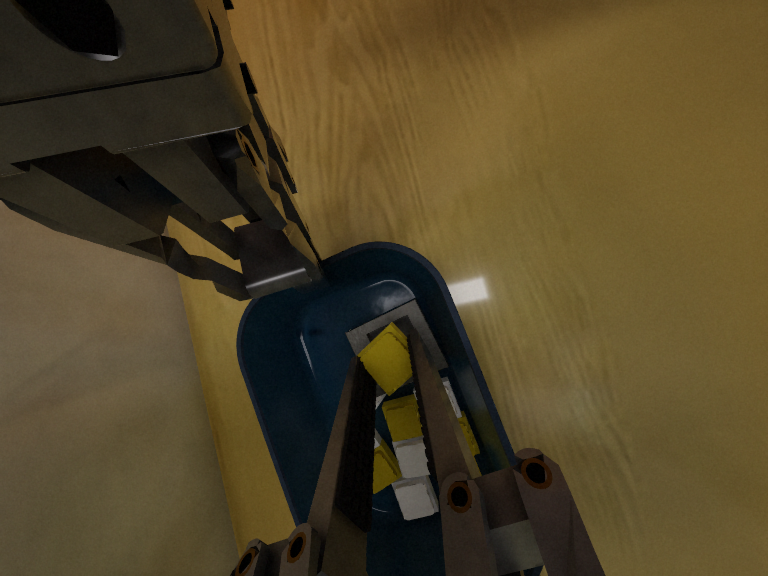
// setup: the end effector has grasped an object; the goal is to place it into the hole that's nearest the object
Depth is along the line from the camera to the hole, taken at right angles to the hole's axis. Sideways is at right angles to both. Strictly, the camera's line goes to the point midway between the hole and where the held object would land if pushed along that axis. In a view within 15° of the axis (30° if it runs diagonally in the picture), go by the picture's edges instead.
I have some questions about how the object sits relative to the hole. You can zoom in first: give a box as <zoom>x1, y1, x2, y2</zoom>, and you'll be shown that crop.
<zoom>340, 280, 480, 420</zoom>
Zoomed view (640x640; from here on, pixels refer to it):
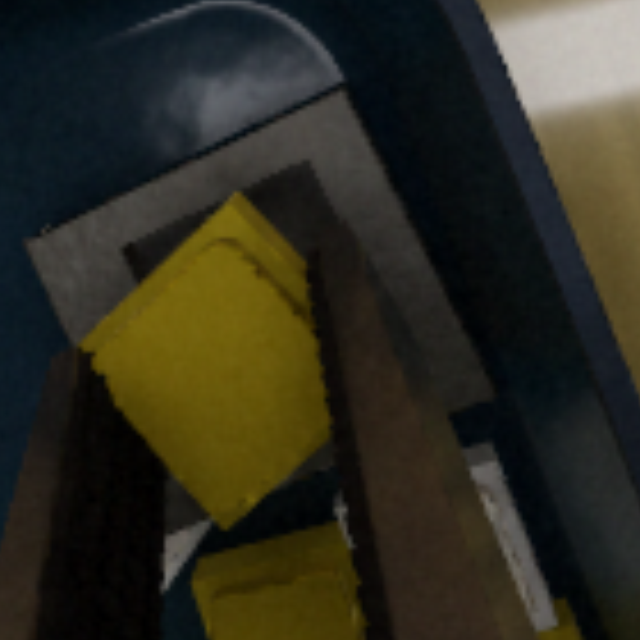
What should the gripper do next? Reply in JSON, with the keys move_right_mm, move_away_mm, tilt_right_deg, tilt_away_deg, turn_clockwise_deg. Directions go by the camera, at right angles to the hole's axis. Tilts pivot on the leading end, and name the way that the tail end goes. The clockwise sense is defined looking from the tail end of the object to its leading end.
{"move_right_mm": 0.3, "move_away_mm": 1.7, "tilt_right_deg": 0, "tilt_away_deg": -1, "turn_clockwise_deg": 18}
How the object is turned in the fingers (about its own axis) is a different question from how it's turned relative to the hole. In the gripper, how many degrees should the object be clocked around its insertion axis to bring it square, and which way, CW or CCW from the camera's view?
17° CW
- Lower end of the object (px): [236, 345]
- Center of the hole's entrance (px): [259, 300]
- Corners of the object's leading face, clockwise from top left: [86, 335], [238, 189], [395, 356], [235, 499]
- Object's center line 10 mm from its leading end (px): [225, 369]
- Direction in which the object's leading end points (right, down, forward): [0.18, -0.02, 0.98]
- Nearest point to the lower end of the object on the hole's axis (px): [233, 357]
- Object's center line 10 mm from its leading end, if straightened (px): [226, 367]
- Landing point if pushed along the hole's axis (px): [261, 291]
